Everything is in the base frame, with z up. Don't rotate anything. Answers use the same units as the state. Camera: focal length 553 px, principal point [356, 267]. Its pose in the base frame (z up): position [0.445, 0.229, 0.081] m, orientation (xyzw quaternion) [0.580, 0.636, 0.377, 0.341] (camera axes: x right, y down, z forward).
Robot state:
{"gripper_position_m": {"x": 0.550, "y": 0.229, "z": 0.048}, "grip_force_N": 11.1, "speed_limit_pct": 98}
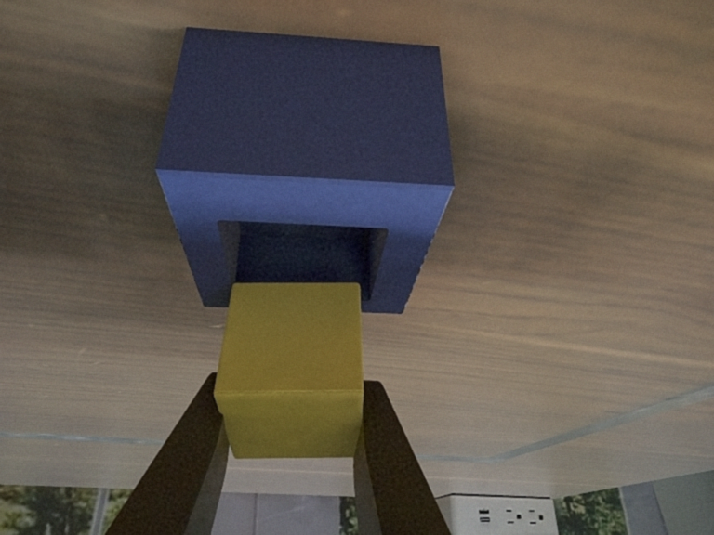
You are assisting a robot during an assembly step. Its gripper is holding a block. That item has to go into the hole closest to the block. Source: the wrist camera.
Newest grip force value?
11.1 N
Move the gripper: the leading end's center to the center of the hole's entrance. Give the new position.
{"x": 0.533, "y": 0.229, "z": 0.045}
